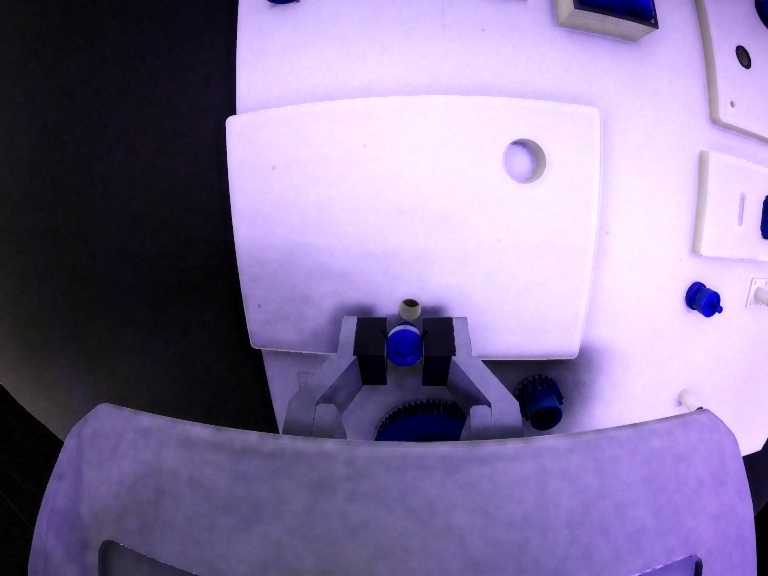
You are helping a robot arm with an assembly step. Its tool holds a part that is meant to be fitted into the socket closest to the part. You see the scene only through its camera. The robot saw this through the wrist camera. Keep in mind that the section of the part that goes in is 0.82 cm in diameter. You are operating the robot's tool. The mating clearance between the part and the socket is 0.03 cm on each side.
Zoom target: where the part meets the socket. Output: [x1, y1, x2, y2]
[370, 270, 480, 380]
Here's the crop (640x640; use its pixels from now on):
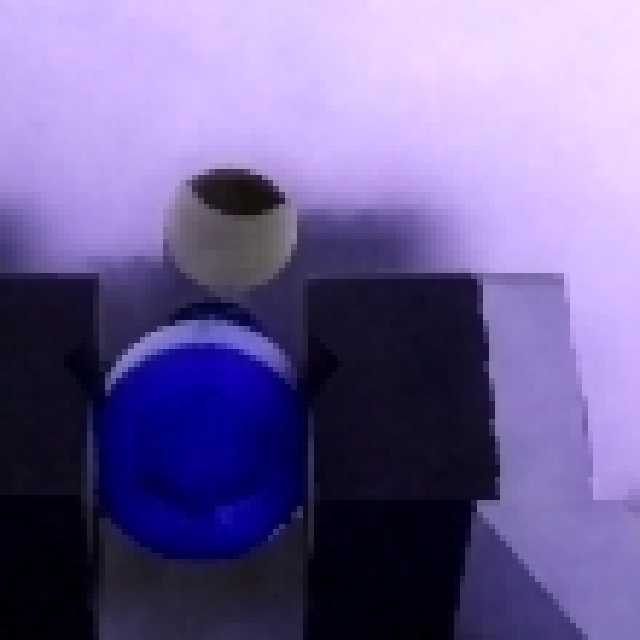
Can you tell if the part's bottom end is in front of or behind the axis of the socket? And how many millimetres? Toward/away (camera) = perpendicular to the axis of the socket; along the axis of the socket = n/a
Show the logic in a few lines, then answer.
Leading end at [214, 357], socket at [229, 230]
Gap along the axis ≈ 2.1 mm
Pushed straight in, it lands at [216, 345]
Its miss has a component of 114.7 px away from the viewer
Scale that way ≈ 13.06 px/mm
Offset = 114.7 / 13.06 = 8.8 mm
Answer: 8.8 mm behind
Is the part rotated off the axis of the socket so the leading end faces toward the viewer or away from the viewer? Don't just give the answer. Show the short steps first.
If it were straight, the part would be seen about 26° from end-on
It's seen about 11° from end-on
Its tail end leans 26 - 11 = 15° toward the viewer, so its leading end points away from the viewer
Answer: Away
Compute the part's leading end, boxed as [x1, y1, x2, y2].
[154, 299, 273, 415]
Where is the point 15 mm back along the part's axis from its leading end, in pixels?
[209, 402]
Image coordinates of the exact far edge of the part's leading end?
[203, 414]
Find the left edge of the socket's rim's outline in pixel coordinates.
[165, 219]
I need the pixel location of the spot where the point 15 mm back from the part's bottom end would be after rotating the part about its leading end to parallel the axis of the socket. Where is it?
[195, 459]
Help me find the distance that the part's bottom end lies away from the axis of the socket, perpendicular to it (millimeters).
8.8
